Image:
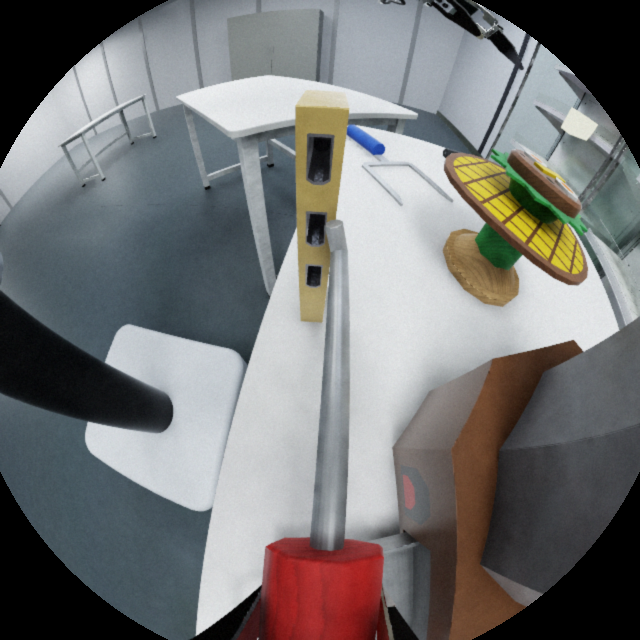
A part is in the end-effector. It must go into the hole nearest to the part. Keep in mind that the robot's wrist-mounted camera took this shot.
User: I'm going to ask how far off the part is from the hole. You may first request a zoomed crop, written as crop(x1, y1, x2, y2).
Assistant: crop(210, 160, 430, 380)
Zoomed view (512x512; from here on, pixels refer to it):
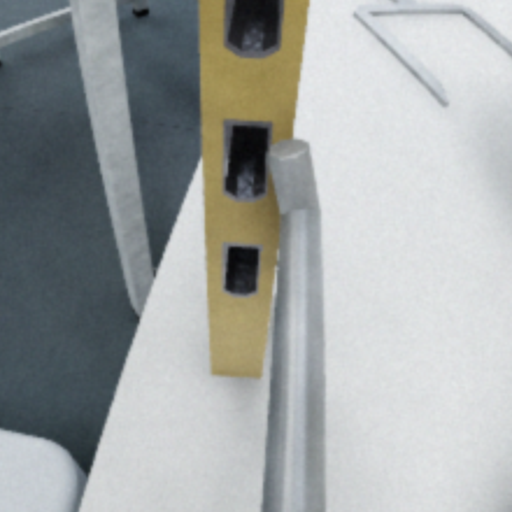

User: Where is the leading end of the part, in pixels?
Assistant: [296, 180]

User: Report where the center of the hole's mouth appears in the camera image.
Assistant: [246, 163]

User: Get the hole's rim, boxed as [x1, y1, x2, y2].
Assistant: [225, 124, 269, 198]

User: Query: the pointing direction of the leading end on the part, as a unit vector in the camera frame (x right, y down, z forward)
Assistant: [0.07, -0.77, 0.64]

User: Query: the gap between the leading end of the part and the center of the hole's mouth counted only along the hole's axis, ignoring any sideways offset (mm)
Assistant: 5 mm

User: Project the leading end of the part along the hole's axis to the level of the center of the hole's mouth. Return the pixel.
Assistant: [296, 163]

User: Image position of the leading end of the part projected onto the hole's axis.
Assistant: [244, 180]

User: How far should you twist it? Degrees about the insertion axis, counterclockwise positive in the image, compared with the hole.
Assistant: -15

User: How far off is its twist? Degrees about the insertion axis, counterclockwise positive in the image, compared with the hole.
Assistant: +15

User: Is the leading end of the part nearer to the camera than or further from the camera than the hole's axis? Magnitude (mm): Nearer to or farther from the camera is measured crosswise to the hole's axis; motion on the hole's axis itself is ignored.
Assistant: nearer, 1 mm

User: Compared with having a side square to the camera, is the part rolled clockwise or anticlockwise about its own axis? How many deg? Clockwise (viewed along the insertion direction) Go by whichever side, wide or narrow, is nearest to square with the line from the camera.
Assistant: anticlockwise, 10°

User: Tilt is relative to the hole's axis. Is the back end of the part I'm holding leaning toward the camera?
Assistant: Yes.

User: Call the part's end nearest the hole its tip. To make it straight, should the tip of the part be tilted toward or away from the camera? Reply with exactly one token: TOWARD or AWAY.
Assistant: TOWARD

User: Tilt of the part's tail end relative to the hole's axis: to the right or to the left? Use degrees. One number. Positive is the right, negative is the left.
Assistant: -1
